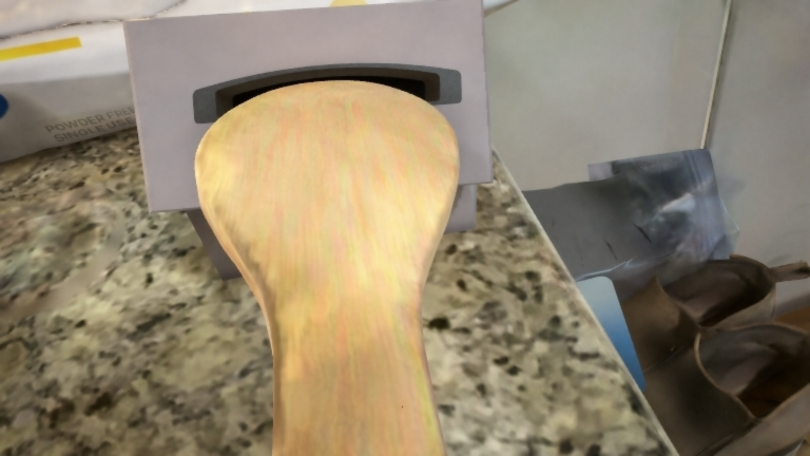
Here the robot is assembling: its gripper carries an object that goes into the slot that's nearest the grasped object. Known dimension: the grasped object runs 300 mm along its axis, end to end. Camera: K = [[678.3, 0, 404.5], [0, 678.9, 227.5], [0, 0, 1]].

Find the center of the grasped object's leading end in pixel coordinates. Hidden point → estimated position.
[322, 87]
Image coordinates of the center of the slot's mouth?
[328, 89]
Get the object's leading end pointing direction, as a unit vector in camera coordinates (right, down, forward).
[-0.13, -0.52, 0.84]
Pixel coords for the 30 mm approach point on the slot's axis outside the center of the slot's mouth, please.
[328, 82]
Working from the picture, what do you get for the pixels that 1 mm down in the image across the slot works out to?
3.5
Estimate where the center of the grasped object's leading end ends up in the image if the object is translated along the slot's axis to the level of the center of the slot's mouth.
[322, 88]
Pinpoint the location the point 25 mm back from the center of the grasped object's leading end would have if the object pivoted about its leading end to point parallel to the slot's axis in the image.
[320, 82]
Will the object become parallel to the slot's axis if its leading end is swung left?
no
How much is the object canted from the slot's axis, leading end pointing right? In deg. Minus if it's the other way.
-2
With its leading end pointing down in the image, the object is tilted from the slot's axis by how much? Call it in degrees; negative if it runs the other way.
-23
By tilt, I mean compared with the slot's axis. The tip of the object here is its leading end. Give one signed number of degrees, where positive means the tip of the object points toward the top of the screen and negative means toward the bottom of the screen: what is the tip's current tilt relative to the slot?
23
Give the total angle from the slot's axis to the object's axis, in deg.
23
